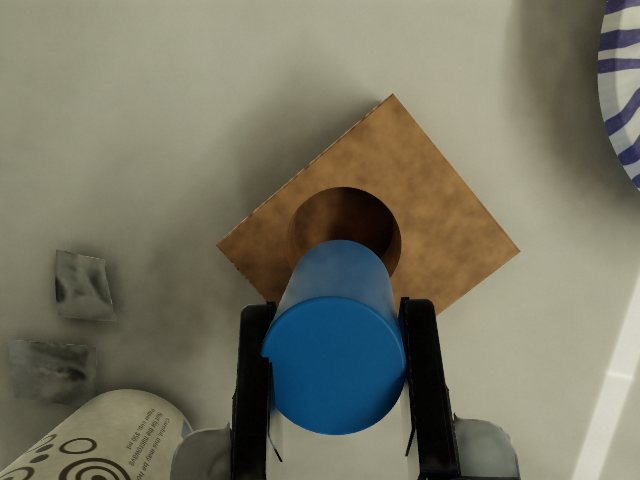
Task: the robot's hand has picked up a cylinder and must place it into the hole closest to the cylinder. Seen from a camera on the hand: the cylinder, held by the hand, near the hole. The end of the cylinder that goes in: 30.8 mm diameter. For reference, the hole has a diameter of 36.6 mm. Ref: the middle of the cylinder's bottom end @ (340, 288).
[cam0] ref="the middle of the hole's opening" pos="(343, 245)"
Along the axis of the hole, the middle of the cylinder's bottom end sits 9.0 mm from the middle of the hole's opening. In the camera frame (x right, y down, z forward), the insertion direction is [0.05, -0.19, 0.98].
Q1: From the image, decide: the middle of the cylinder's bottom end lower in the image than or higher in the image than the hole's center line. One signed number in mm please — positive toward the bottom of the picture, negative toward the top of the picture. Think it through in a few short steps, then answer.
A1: Leading end at (340, 288), hole at (343, 245)
Gap along the axis ≈ 9.0 mm
Pushed straight in, it lands at (341, 280)
Its miss has a component of 35.6 px toward the bottom of the picture
Scale that way ≈ 3.06 px/mm
Offset = 35.6 / 3.06 = 11.6 mm
=> +11.6
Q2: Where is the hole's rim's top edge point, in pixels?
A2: (343, 186)
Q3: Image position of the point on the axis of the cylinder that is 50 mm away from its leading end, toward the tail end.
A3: (337, 347)
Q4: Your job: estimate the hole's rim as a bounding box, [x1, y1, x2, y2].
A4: [285, 186, 401, 300]
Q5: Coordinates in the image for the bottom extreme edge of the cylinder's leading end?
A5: (340, 336)
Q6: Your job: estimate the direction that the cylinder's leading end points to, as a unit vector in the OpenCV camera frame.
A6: [0.05, -0.18, 0.98]
